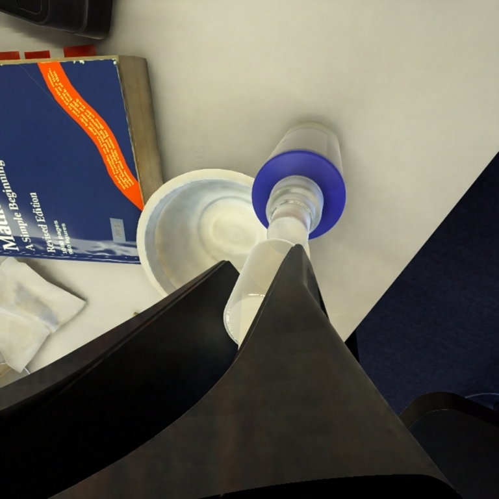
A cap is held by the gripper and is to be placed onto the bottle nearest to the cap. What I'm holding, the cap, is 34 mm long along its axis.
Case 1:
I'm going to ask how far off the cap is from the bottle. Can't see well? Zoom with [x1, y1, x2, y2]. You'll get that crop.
[210, 180, 330, 300]
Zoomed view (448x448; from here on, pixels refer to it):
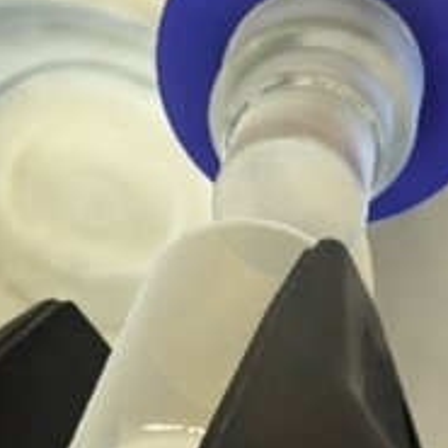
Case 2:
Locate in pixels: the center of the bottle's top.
(287, 210)
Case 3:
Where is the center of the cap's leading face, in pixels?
(250, 323)
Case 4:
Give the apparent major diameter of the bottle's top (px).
158
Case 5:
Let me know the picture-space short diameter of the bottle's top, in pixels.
142
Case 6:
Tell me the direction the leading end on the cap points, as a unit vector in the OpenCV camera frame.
[0.21, -0.43, 0.88]
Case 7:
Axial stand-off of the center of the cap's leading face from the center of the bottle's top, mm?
23.2 mm
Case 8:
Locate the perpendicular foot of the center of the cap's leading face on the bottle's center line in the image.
(262, 308)
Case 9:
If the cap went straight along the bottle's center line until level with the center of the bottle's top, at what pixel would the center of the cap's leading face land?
(277, 224)
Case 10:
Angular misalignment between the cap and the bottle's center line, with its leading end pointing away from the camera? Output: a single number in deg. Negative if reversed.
0
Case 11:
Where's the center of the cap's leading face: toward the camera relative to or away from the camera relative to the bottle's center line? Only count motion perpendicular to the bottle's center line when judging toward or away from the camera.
Away
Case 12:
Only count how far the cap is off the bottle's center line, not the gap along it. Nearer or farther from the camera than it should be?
farther
